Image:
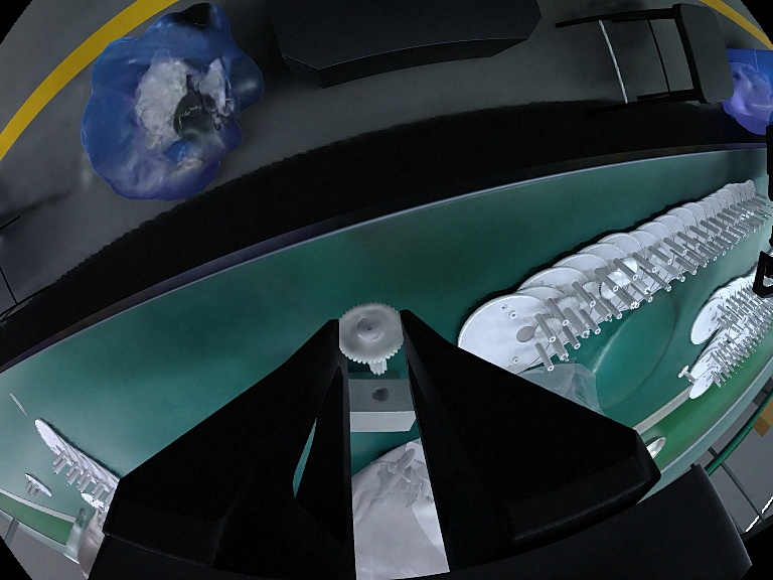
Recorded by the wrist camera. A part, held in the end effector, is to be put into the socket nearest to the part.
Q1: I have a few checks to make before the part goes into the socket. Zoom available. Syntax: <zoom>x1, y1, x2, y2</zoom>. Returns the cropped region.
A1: <zoom>330, 290, 470, 430</zoom>
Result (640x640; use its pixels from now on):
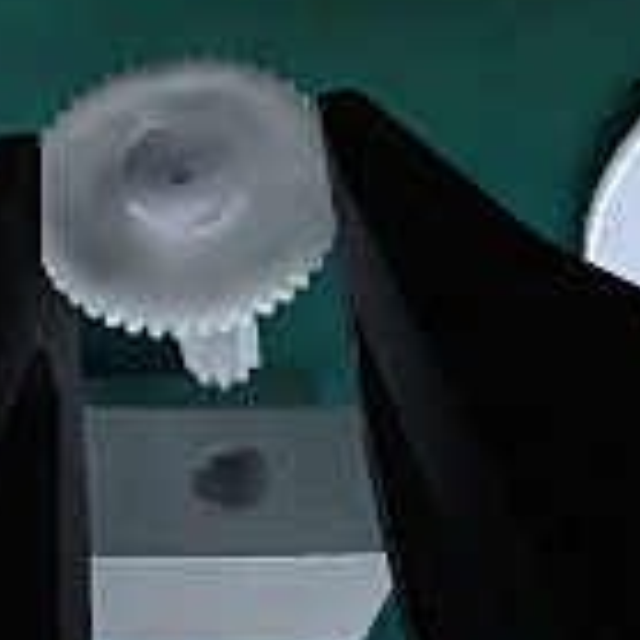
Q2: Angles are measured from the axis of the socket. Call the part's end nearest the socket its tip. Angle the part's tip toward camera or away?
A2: toward
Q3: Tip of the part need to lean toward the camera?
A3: Yes
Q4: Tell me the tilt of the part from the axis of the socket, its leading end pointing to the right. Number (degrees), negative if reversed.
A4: +9
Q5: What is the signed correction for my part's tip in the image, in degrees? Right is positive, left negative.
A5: -9°
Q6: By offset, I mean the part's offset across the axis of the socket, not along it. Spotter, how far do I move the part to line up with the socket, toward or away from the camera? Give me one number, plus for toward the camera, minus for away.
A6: -5.1 mm
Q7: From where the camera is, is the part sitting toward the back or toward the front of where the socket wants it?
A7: front
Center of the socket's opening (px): (230, 476)
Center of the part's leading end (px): (223, 355)
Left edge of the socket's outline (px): (190, 469)
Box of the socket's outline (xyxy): [190, 440, 270, 512]
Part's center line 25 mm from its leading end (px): (184, 190)
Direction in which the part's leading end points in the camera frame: [0.08, 0.63, 0.77]
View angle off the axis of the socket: 24°
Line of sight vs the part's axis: 26°
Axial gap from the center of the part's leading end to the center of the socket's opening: 34.1 mm
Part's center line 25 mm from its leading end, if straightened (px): (251, 171)
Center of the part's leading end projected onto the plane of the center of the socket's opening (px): (198, 516)
